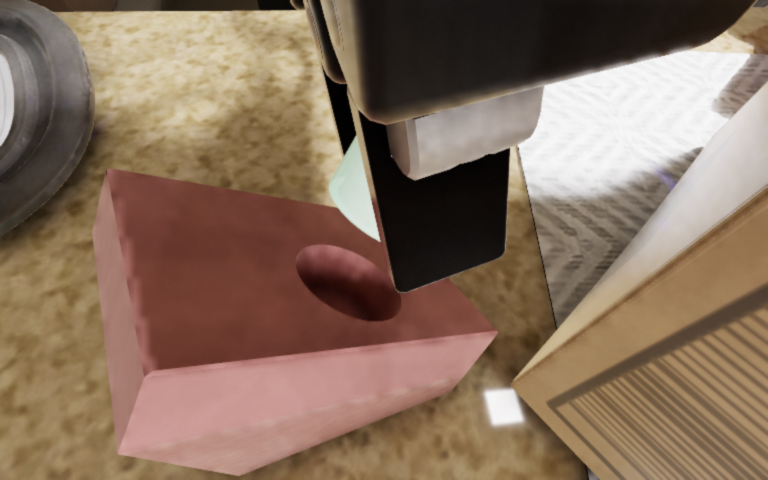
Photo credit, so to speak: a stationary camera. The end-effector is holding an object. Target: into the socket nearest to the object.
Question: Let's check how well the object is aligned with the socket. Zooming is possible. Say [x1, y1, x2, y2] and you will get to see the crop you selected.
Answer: [240, 110, 480, 350]
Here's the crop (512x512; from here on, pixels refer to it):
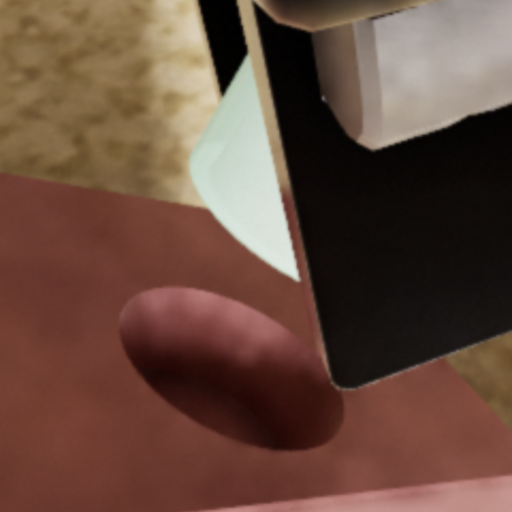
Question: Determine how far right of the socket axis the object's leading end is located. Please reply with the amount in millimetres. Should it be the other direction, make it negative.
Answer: -1.5
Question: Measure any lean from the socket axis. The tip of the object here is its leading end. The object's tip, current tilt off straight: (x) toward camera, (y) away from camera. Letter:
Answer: y
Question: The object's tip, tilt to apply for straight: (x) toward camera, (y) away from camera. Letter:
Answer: x
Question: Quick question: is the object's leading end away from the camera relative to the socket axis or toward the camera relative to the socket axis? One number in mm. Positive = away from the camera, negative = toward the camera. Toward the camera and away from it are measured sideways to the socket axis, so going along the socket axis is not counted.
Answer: -0.9
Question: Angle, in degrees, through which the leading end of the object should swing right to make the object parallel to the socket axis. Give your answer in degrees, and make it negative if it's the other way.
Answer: 5
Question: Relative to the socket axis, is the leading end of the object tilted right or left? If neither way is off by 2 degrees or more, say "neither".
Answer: Left
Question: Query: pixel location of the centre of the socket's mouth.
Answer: [235, 362]
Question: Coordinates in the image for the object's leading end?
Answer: [297, 221]
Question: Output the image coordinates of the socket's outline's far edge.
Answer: [262, 313]
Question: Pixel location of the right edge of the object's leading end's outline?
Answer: [400, 289]
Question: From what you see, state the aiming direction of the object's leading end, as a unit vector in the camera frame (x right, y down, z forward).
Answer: [-0.52, 0.74, 0.42]
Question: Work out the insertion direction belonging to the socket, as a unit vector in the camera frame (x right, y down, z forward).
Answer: [-0.46, 0.80, 0.39]
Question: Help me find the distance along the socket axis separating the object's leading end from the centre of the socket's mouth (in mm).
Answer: 17.7 mm
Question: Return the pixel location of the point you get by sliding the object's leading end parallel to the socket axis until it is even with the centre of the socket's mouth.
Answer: [221, 359]
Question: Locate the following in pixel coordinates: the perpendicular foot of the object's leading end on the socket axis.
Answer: [312, 226]
